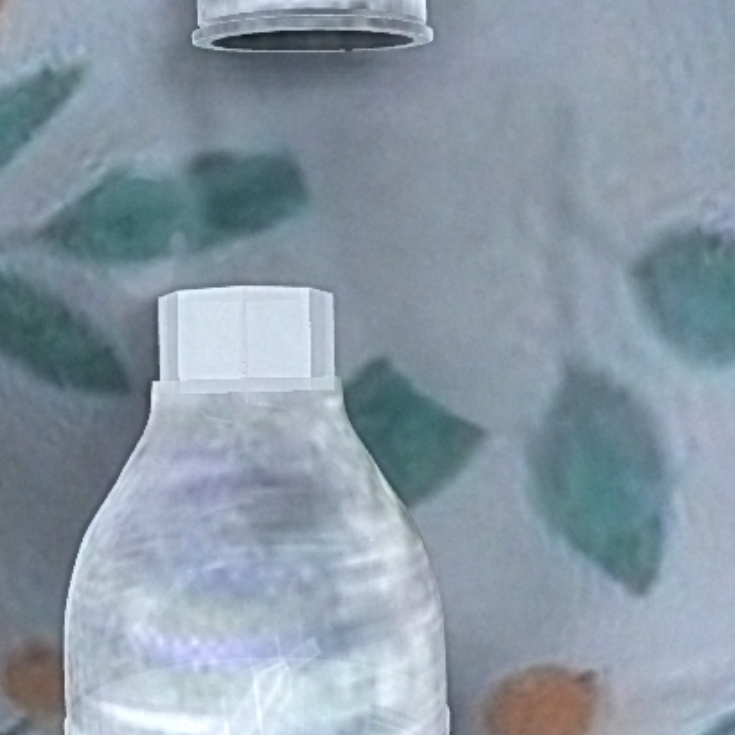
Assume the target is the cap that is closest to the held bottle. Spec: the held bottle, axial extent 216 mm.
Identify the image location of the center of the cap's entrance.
(312, 41)

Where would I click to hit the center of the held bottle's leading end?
(245, 294)

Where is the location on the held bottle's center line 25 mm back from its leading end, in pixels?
(249, 464)

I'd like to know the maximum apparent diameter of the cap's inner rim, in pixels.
202

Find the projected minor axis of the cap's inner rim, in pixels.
21

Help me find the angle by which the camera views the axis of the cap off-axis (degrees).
84

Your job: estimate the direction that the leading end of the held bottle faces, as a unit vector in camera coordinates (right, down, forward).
[-0.02, -0.99, -0.14]

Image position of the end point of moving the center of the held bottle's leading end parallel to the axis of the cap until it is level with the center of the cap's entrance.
(238, 49)

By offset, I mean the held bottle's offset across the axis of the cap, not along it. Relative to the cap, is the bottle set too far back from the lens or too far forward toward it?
Too far back from the lens, 9 mm.

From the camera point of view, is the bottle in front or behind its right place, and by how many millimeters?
Behind, 9 mm

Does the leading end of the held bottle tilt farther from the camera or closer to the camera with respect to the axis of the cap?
Farther

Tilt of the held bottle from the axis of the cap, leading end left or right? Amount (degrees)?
0°

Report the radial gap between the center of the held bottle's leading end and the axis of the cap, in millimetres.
13
